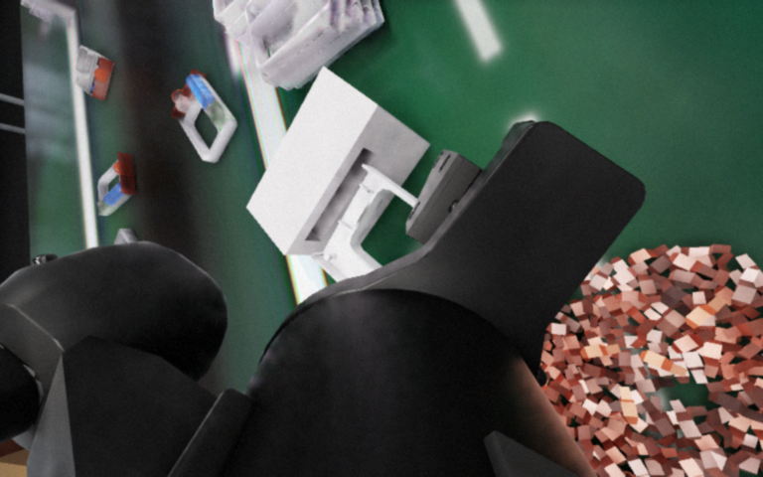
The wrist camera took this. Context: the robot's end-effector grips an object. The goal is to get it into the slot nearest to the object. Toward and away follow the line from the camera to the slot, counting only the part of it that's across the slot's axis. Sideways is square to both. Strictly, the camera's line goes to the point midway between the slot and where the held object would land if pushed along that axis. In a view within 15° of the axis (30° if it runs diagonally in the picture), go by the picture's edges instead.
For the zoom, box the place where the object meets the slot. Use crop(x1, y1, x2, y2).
crop(210, 90, 430, 310)
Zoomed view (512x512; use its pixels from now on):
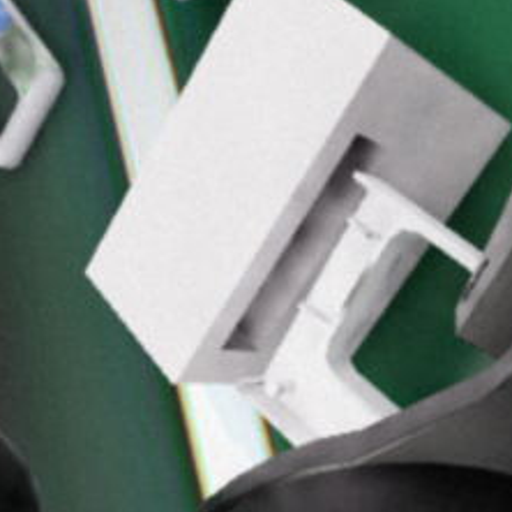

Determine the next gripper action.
Swing the object's tail end 5° down in the image and 4° closer to the camera, pivoting on its leading end. Shift the object 6.2 mm up in the image and 6.7 mm farther from the camera. Then push it straight in.

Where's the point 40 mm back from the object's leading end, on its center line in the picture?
(420, 382)

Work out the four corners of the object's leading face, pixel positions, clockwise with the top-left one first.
(355, 170), (378, 178), (260, 385), (234, 388)

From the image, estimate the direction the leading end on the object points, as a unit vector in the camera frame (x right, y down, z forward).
[-0.72, -0.59, 0.37]

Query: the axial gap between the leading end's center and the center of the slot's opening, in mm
12.4 mm

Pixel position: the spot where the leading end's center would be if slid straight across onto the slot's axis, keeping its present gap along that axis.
(332, 279)

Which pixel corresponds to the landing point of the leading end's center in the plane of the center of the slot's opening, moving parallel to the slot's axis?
(276, 257)
